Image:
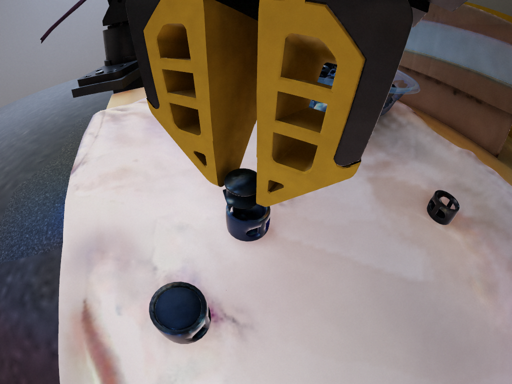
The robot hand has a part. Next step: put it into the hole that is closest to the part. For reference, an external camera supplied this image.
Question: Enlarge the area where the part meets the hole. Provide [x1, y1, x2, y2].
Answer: [200, 160, 300, 260]
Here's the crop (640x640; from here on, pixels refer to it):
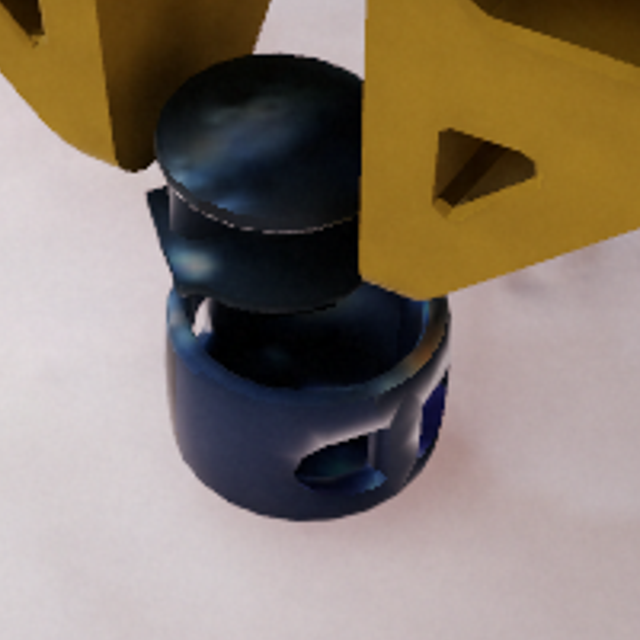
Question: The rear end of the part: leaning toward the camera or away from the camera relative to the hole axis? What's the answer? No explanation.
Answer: Toward
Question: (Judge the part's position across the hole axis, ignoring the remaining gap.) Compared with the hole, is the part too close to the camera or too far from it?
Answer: Too far
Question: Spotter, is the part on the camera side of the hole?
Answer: No
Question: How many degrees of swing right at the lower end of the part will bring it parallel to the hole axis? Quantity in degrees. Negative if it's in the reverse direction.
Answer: +1.8
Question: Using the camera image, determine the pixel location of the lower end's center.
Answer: [273, 228]
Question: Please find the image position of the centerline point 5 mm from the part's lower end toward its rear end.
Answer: [277, 162]
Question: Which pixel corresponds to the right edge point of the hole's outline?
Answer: [427, 302]
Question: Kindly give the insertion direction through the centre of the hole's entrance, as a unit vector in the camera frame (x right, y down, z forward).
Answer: [-0.04, 0.76, 0.64]
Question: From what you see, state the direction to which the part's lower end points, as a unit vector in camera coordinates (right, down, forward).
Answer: [-0.07, 0.72, 0.69]
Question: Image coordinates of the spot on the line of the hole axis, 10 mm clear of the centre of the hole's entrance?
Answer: [311, 162]
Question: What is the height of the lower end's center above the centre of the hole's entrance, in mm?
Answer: 3.2
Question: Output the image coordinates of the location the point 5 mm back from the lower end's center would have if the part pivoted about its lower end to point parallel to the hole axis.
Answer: [274, 158]
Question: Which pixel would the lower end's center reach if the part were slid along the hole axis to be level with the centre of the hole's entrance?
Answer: [273, 269]
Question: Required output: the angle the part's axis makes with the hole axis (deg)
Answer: 4.5
